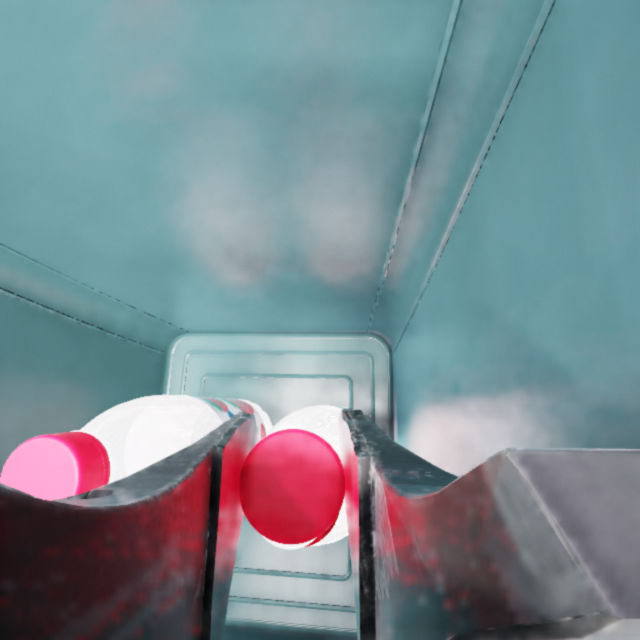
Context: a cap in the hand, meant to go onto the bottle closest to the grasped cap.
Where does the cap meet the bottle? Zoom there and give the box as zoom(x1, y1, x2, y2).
zoom(170, 350, 420, 600)
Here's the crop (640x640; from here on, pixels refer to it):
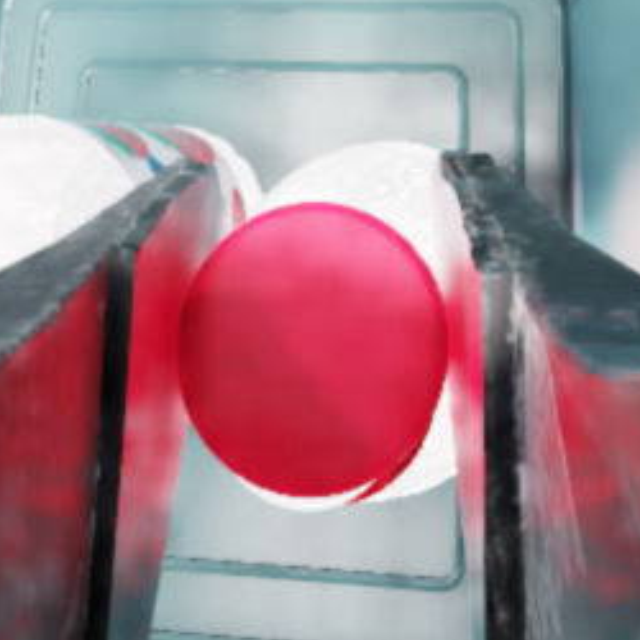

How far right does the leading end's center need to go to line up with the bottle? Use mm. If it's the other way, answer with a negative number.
-2.5

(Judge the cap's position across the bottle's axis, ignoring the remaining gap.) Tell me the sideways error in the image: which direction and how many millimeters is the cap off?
Right, 2.5 mm

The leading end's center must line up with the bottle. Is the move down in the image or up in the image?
Down

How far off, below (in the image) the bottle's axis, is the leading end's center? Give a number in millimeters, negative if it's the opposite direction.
-8.7

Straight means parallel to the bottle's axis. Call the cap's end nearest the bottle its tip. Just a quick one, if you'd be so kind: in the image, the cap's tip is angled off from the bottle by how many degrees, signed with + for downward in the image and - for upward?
+6°

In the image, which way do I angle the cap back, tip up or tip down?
Tip up

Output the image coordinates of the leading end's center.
(321, 335)

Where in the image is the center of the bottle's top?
(305, 404)

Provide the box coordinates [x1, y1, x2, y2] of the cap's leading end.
[194, 203, 448, 478]

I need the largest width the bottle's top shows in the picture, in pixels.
213

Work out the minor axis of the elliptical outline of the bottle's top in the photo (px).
192

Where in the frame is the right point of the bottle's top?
(404, 407)

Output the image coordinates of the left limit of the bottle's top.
(208, 401)

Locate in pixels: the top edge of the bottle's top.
(307, 299)

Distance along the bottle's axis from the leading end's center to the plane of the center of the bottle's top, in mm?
3.2 mm

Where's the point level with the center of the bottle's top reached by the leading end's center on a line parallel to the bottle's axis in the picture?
(325, 331)
